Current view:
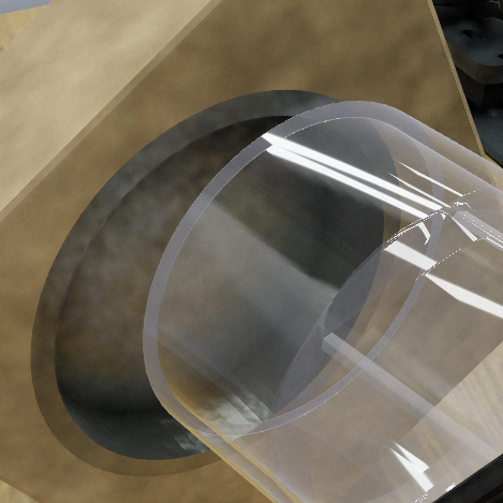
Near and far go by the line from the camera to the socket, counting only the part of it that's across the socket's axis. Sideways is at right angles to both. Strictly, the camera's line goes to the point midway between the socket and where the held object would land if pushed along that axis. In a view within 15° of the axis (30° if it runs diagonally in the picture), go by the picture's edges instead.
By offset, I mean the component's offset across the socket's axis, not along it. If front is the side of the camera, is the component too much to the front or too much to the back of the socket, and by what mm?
Too much to the back, 12 mm.
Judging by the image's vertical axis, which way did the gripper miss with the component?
Up
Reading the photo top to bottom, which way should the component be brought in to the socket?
Toward the bottom
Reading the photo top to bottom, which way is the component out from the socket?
Toward the top
